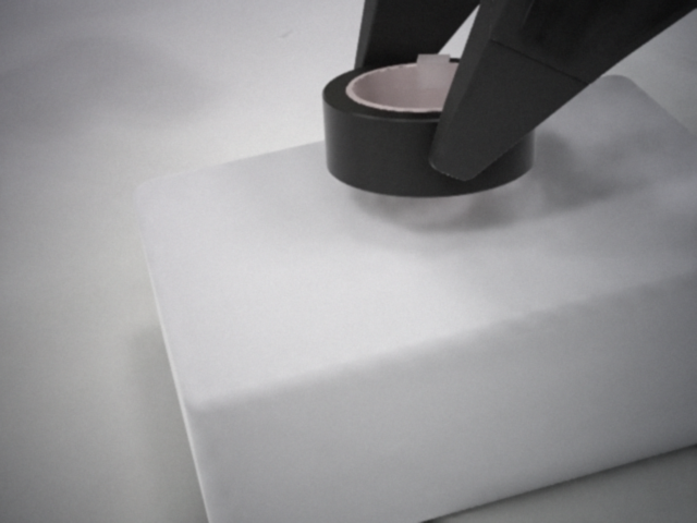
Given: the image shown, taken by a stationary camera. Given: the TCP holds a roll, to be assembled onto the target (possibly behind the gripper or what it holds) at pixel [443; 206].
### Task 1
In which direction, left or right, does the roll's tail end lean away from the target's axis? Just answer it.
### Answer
Right
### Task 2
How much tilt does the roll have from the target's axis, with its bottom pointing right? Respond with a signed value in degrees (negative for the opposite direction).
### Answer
-3
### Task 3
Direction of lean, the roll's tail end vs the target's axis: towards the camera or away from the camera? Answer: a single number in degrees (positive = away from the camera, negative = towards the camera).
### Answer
+9
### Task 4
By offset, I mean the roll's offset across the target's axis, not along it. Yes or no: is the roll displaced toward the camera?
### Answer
No
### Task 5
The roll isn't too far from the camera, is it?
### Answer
Yes, it is.
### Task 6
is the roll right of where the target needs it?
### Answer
no
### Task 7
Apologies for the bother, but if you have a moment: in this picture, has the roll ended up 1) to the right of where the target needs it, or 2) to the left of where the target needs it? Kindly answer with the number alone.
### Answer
2
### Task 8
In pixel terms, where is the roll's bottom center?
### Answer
(430, 160)
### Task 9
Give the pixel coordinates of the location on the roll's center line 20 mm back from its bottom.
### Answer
(428, 85)
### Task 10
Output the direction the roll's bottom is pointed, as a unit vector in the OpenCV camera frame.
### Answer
[0.05, 0.91, 0.42]
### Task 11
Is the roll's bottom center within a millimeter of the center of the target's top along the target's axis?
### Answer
No
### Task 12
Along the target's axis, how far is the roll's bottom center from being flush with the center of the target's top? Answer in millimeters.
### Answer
10.2 mm
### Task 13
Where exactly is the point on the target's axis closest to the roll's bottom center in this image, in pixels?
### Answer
(440, 172)
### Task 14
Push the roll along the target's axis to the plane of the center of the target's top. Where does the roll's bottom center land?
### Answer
(432, 194)
